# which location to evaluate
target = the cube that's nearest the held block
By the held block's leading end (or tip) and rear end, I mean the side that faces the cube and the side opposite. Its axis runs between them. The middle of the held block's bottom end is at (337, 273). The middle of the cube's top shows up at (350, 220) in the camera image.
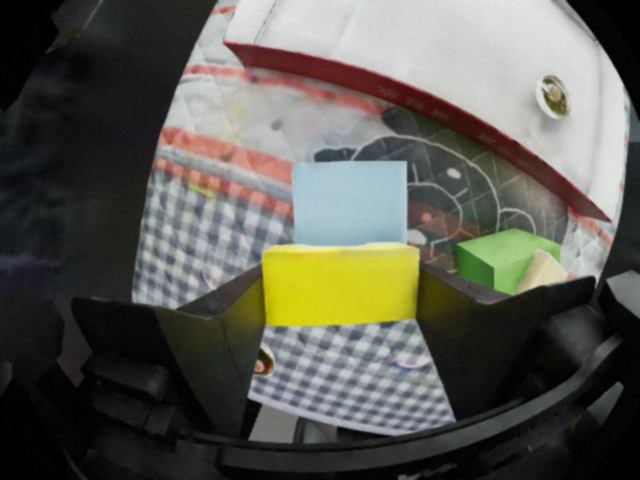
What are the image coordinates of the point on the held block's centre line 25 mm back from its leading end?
(343, 288)

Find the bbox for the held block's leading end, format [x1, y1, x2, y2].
[273, 241, 397, 304]

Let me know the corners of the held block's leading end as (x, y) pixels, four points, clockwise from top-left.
(273, 244), (397, 241), (396, 299), (276, 304)

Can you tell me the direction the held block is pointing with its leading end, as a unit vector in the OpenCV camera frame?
[-0.02, -0.08, 1.00]

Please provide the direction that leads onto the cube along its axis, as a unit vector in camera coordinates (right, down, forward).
[0.11, -0.22, 0.97]

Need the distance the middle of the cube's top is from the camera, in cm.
12.8 cm

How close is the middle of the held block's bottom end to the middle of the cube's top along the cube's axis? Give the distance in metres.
Hard to tell from nearly end-on: about 0.0070 to 0.0210 m. A side view would help.

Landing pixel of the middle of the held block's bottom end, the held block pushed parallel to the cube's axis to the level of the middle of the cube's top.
(338, 264)

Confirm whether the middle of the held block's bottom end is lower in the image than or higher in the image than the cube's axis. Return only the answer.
Lower

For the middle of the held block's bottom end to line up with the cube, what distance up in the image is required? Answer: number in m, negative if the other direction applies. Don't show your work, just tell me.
+0.0231

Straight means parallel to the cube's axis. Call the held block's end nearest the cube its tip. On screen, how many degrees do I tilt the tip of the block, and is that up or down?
8°, up

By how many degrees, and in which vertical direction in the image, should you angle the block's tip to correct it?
8° up

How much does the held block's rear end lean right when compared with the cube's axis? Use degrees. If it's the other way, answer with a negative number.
+7

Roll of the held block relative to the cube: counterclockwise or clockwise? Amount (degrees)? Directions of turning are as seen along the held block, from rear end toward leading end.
Clockwise, 1 deg

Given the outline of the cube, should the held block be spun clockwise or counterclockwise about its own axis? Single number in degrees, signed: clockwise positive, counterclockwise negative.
-1

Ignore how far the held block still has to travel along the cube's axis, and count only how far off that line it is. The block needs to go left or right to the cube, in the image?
Right

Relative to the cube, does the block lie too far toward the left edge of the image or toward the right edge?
It lies too far toward the left edge.
